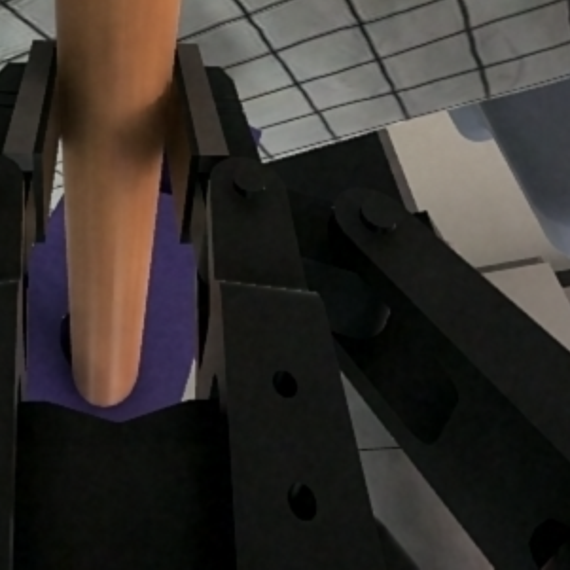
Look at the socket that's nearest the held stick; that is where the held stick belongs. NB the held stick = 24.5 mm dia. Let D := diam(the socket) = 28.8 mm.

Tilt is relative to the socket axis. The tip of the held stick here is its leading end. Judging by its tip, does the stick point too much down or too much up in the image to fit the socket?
down
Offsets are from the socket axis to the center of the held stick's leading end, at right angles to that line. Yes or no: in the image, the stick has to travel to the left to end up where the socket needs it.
Yes
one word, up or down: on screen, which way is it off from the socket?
down
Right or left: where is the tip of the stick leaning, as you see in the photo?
right
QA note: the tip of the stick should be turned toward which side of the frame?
Left
